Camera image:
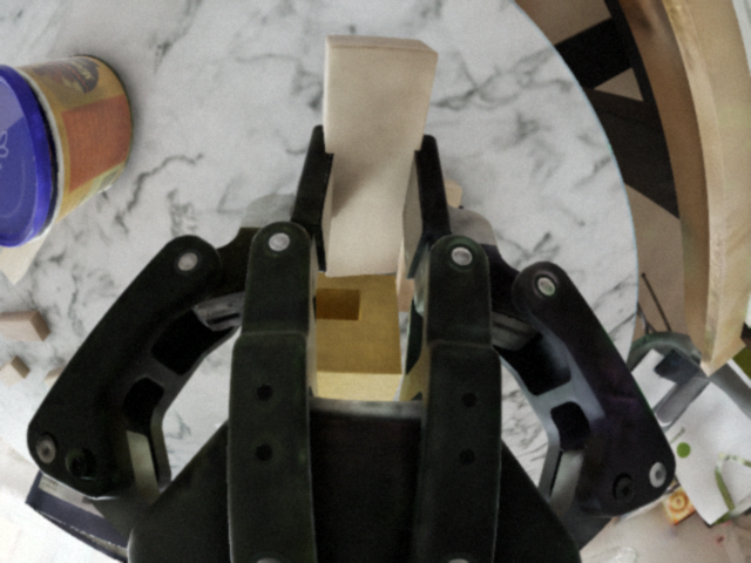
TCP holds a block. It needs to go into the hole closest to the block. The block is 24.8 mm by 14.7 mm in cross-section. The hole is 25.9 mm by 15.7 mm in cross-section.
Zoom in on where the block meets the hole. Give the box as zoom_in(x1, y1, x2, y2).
zoom_in(180, 0, 550, 370)
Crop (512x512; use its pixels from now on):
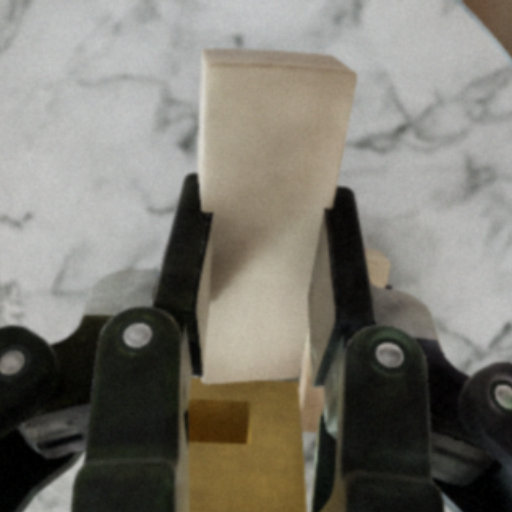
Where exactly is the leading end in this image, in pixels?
(247, 361)
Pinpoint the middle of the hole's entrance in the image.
(207, 420)
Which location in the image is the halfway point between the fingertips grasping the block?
(265, 211)
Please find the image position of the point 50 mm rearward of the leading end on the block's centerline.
(263, 184)
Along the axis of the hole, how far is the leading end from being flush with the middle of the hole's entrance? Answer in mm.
25.5 mm
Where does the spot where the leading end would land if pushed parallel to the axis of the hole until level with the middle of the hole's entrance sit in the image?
(242, 419)
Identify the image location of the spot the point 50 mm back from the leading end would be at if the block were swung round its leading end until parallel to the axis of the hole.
(261, 185)
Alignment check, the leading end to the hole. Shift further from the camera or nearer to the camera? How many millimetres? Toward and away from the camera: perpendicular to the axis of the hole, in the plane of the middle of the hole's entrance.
nearer, 0.8 mm
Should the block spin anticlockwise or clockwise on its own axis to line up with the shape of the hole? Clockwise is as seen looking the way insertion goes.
clockwise
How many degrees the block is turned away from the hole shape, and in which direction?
9° counterclockwise
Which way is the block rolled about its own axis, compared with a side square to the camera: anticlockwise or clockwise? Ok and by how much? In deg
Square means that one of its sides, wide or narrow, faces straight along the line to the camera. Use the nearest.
anticlockwise, 12 deg
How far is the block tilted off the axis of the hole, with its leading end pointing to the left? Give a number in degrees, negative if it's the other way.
0
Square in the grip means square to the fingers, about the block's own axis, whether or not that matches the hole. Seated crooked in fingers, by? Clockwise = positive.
-10°
